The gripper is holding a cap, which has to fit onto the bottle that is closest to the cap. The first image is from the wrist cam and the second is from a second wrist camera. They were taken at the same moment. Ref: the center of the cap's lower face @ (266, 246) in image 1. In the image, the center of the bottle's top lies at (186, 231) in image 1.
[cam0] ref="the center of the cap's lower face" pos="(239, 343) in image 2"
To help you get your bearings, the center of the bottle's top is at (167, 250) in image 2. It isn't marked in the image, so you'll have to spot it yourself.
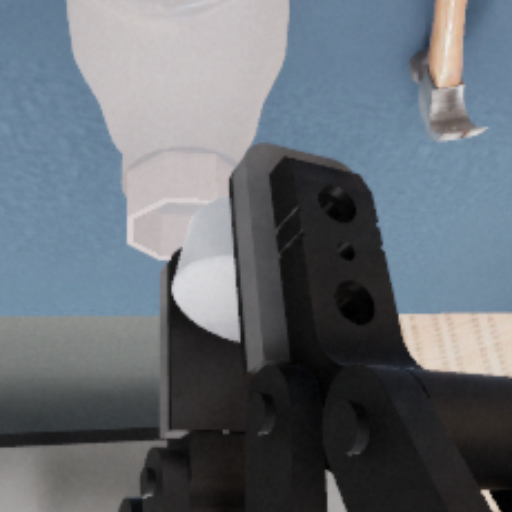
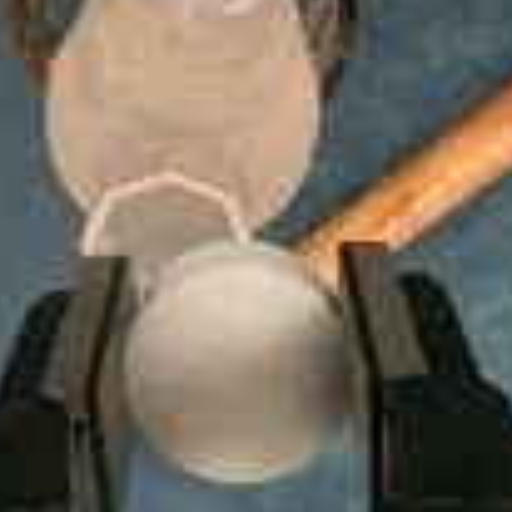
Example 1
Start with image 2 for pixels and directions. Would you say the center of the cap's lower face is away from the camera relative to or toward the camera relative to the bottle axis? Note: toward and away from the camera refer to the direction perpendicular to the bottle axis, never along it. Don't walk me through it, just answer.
Away
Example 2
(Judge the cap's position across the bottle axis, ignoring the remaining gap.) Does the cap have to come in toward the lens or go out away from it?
in
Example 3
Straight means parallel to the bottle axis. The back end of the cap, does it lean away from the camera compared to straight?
No
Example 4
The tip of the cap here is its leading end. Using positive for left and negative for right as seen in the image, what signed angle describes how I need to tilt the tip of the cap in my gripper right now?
2°
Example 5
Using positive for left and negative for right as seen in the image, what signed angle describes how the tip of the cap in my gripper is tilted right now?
-2°
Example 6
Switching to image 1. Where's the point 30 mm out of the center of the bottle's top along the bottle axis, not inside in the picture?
(191, 378)
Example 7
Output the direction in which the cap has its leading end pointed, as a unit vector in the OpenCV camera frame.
[0.14, -0.80, 0.58]
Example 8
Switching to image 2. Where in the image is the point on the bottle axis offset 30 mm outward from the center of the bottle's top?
(155, 364)
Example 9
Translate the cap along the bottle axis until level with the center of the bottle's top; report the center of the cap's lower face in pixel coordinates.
(238, 320)
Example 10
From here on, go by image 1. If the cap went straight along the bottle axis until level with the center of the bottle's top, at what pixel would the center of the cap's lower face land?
(263, 218)
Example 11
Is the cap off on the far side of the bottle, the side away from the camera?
No
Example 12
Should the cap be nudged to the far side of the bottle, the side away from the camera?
Yes
